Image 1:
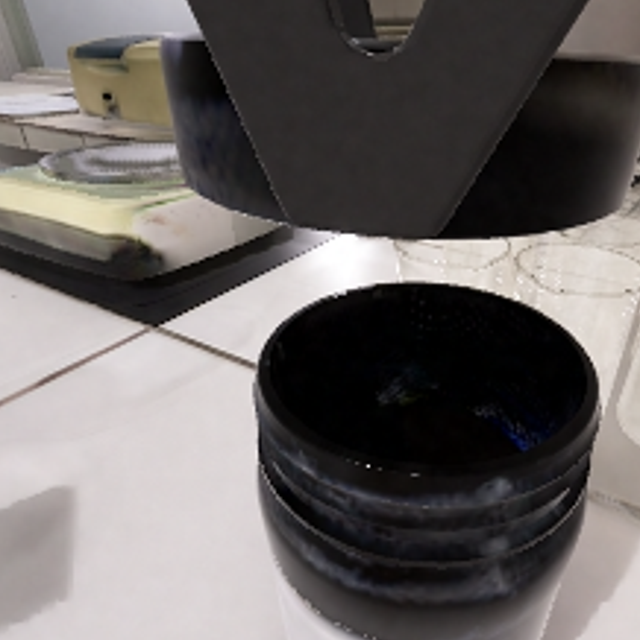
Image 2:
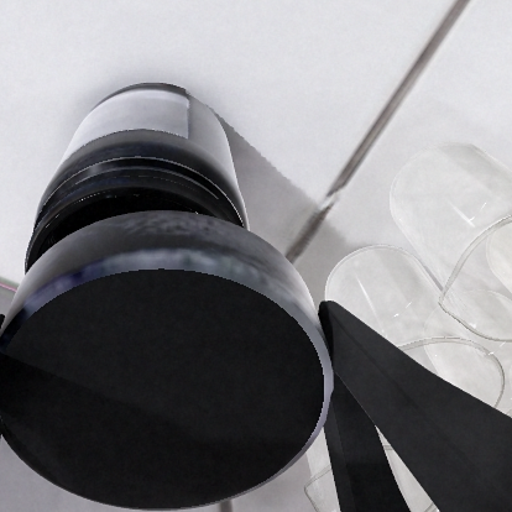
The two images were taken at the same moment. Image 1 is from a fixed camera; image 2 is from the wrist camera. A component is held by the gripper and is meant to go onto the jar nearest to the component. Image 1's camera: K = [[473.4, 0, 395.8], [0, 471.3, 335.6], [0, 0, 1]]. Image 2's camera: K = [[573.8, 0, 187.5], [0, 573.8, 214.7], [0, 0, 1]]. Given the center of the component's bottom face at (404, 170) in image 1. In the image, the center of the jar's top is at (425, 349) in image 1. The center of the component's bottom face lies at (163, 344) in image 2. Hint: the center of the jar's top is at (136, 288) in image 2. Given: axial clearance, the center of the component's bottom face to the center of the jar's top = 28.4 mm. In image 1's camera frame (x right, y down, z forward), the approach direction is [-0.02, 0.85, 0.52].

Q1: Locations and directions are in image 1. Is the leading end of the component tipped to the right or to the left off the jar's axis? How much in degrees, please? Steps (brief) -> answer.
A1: Leading end at (404, 170)
10 mm back along its center line: (407, 99)
If it were straight, that would be at (405, 99)
The difference has a component of 1.9 px to the right
At about 6.84 px/mm, that's 1.9 / 6.84 = 0.3 mm
Its tail end leans asin(0.3 / 10) = 2° that way, so its leading end points to the left
So: 2 degrees left
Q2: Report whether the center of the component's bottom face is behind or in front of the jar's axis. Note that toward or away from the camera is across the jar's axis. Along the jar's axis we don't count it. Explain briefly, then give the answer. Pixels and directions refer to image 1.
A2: Image 1: leading end at (404, 170), jar at (425, 349)
Image 2: leading end at (163, 344), jar at (136, 288)
Let g be the gap along the axis, d the offset away from image 1's camera, and s the offset to the right in image 1
s ≈ -4.7 mm
In image 1 it looks 28.0 mm out along the axis: 0.84 g + 0.54 d + 0.02 s = 28.0
In image 2 it looks 7.0 mm across the axis (right is positive): 0.99 d + 0.13 s = 7.0
Solving: g = 28.5 mm, d = 7.7 mm
So: behind
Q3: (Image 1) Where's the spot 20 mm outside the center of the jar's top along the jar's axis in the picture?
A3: (432, 239)
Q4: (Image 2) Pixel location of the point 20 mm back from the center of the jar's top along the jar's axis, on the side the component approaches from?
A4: (130, 337)
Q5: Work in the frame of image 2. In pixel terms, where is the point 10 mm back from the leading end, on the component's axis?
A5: (162, 378)
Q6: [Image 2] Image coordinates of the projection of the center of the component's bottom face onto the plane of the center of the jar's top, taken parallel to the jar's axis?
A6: (166, 272)
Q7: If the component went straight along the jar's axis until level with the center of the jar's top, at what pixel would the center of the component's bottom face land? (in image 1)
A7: (400, 326)
